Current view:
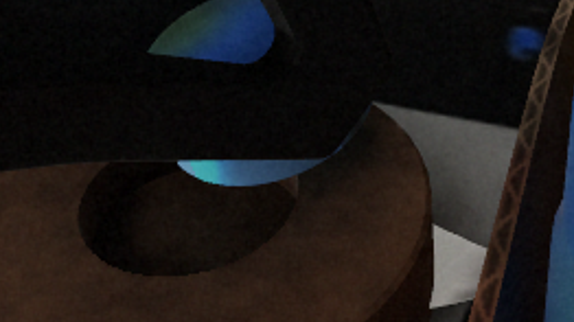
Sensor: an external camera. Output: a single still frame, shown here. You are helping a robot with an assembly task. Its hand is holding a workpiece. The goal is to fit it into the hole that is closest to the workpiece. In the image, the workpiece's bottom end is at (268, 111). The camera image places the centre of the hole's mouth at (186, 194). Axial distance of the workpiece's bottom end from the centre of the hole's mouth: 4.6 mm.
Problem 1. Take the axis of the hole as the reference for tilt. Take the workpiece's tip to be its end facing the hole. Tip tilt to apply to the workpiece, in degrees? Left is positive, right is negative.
+9°
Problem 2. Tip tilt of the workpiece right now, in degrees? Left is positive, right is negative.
-9°
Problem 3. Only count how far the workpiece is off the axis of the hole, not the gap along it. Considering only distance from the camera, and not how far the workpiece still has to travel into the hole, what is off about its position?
It is too far from the camera
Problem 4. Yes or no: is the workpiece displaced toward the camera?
No
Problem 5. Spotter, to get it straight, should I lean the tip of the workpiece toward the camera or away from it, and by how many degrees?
Toward the camera, 3°
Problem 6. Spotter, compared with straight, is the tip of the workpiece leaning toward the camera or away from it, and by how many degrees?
Away from the camera, 3°
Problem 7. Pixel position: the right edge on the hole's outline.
(296, 172)
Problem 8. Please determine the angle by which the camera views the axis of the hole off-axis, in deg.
51°
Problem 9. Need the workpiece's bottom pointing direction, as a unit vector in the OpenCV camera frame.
[0.34, 0.76, 0.56]
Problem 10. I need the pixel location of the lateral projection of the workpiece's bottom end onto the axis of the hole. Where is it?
(179, 166)
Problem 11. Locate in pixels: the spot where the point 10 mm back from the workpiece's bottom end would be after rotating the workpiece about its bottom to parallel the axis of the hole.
(257, 48)
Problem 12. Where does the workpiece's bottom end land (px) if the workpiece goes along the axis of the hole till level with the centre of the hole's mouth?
(272, 138)
